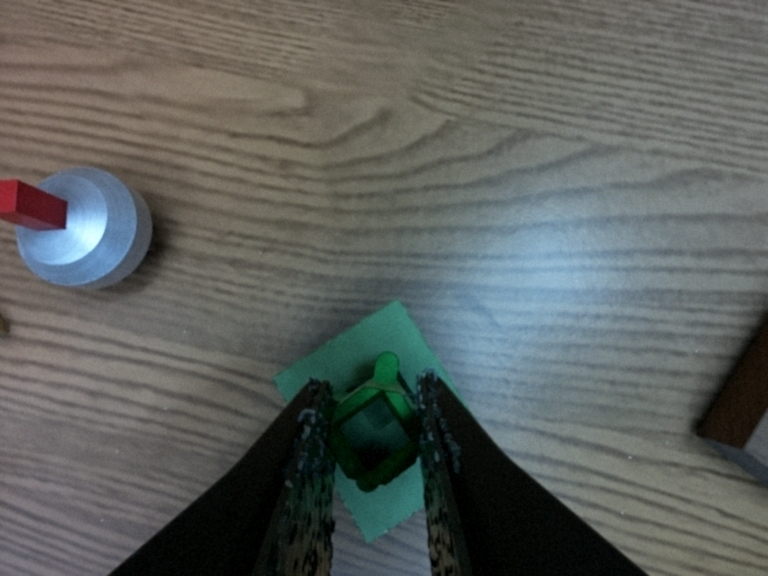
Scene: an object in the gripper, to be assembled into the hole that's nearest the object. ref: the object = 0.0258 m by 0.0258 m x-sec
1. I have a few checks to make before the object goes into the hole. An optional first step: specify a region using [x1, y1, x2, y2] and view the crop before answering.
[250, 280, 530, 560]
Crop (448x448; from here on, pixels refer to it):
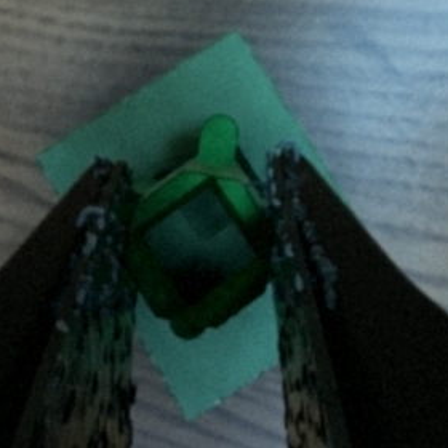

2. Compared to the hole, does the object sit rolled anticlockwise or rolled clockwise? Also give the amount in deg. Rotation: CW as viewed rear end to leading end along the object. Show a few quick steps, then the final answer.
Across its leading end, its midline runs from (171, 148) to (247, 261)
Matched to the hole, that would run from (174, 147) to (245, 263)
So it's rolled about 3° anticlockwise
So: anticlockwise, 3°

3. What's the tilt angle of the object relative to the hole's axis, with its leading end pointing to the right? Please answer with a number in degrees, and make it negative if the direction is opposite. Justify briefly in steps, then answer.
Leading end at (209, 204)
30 mm back along its center line: (203, 228)
If it were straight, that would be at (202, 235)
The difference has a component of 1.0 px to the right
At about 6.75 px/mm, that's 1.0 / 6.75 = 0.1 mm
Its rear end leans asin(0.1 / 30) = 0° that way
So: 0

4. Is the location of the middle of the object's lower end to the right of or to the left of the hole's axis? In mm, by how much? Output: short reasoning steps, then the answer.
Leading end at (209, 204), hole at (204, 233)
Gap along the axis ≈ 0.6 mm
Pushed straight in, it lands at (209, 204)
Its miss has a component of 4.2 px to the right
Scale that way ≈ 5.15 px/mm
Offset = 4.2 / 5.15 = 0.8 mm
So: right, 0.8 mm

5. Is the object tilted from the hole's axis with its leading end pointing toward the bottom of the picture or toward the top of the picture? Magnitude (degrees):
down, 2°

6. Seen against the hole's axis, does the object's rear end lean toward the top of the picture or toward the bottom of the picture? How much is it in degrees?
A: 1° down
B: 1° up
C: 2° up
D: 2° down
C

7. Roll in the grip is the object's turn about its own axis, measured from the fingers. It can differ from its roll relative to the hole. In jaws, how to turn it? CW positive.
+32°

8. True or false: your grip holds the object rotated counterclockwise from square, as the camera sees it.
True

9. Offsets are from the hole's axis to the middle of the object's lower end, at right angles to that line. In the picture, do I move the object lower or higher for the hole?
Move it lower in the picture.
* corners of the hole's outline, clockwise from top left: (103, 208), (227, 128), (308, 257), (181, 341)
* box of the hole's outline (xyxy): [103, 128, 308, 341]
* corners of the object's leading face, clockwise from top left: (117, 187), (224, 110), (302, 221), (192, 302)
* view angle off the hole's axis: 11°
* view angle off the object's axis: 7°
